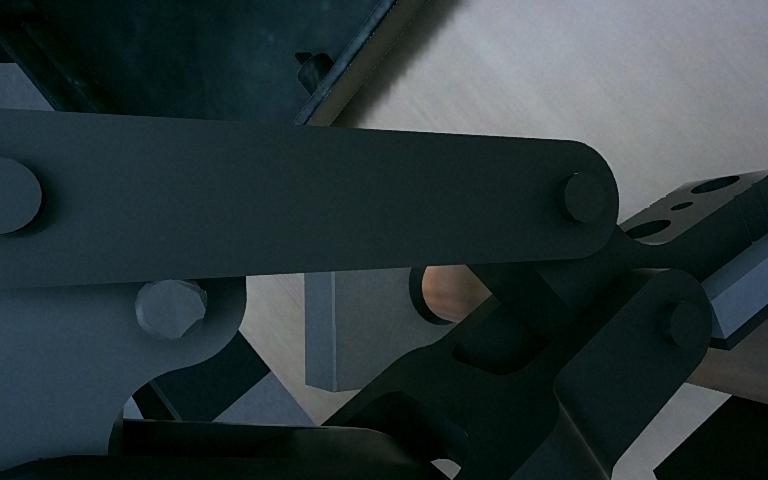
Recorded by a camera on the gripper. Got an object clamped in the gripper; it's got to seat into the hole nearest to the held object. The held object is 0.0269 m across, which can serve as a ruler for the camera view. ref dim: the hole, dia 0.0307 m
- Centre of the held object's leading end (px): (451, 285)
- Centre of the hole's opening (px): (440, 286)
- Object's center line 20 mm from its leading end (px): (478, 288)
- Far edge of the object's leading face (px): (481, 282)
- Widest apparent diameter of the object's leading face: 68 px
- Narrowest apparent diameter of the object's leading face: 60 px
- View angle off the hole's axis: 37.8°
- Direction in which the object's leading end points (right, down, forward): [-0.33, 0.03, 0.94]
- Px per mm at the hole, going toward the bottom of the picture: 2.5
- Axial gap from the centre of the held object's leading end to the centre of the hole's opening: 4.7 mm
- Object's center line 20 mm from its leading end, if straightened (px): (487, 281)
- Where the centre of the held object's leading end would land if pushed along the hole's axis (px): (444, 286)
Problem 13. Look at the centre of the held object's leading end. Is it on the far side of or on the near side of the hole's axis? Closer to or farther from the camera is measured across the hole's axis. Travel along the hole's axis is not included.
Far side
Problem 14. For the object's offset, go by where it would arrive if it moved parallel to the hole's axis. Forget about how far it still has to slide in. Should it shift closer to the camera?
Yes
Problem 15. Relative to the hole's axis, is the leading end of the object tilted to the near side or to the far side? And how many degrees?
Far side, 12.0°
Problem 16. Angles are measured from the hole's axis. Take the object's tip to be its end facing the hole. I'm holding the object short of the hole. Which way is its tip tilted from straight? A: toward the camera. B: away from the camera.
B
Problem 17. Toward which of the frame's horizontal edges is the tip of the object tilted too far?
Toward the top edge
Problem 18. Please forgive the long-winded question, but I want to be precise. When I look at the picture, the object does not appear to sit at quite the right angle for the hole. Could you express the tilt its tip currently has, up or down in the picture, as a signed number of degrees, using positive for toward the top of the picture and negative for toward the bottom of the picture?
+5.7°
